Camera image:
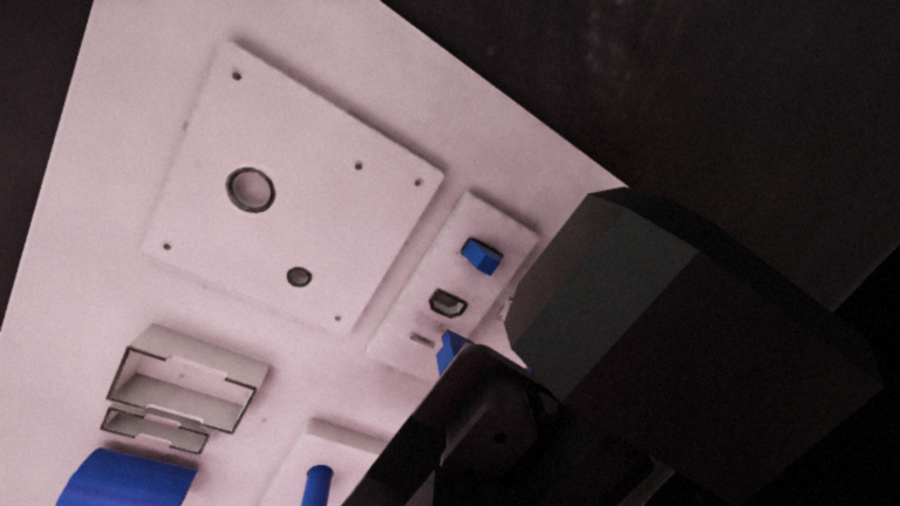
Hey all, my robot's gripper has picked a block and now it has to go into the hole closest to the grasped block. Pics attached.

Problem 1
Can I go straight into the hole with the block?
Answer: No. Roll the block 4° anticlockwise, as seen from its back end. Move the block 5.6 mm toward the viewer. Then slide it straight in.
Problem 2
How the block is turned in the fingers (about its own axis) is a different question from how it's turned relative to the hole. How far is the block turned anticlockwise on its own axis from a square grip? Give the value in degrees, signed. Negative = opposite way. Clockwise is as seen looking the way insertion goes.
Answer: -1
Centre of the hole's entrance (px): (447, 304)
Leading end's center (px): (456, 342)
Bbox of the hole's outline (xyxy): [433, 292, 463, 314]
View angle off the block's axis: 38°
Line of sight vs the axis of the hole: 32°
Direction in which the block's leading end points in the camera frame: [-0.14, -0.38, 0.91]
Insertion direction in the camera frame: [-0.14, -0.38, 0.91]
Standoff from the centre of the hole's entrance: 28.9 mm
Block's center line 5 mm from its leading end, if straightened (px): (457, 347)
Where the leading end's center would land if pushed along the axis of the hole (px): (448, 312)
